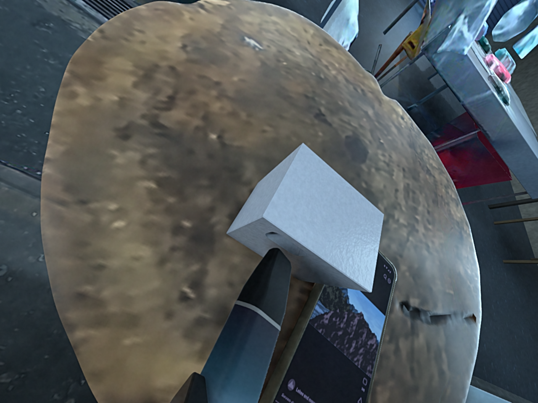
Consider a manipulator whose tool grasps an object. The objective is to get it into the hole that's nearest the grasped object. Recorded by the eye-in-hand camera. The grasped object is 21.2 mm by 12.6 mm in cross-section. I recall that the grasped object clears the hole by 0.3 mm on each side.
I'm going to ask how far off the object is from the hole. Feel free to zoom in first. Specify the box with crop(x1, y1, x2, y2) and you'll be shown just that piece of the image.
crop(140, 173, 370, 403)
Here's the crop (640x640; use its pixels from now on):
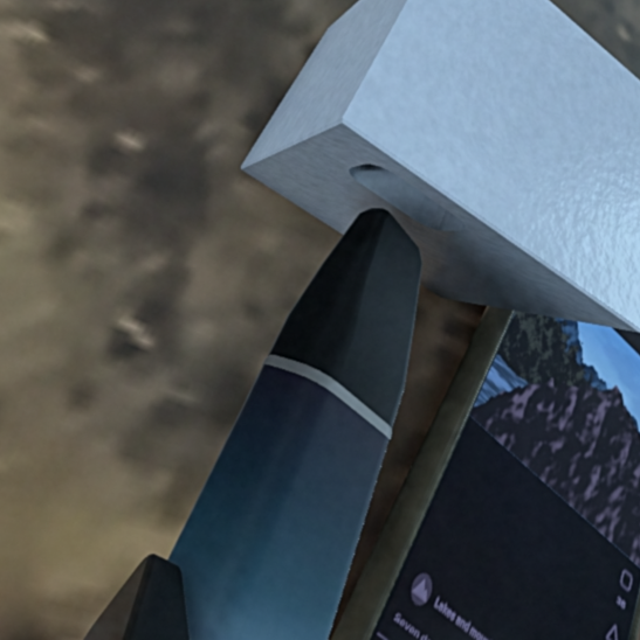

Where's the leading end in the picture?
(394,230)

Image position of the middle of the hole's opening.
(406,199)

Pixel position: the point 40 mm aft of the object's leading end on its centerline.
(285,508)

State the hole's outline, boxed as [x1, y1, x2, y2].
[348, 163, 464, 230]

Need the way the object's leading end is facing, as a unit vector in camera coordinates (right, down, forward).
[0.38, -0.67, 0.63]

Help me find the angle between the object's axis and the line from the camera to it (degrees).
64 deg

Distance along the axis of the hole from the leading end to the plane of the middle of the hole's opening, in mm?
5.2 mm

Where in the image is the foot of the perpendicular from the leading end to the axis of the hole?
(394,226)

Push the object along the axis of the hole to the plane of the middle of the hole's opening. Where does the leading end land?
(406,204)

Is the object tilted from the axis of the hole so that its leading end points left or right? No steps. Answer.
Left

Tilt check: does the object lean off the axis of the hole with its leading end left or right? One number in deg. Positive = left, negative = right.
2

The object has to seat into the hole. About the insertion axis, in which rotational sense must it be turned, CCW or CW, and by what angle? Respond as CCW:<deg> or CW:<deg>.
CCW:21

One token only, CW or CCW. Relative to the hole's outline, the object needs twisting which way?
CCW

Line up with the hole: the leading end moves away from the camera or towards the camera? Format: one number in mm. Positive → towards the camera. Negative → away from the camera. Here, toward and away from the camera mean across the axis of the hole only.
2.4

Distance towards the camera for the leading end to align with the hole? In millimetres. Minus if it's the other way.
2.4

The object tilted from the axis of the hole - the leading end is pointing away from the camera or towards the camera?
Away

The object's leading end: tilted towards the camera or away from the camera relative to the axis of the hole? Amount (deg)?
Away, 11 deg

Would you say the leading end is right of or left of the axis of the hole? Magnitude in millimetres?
Right, 0.3 mm

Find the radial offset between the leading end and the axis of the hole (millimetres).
2.5 mm
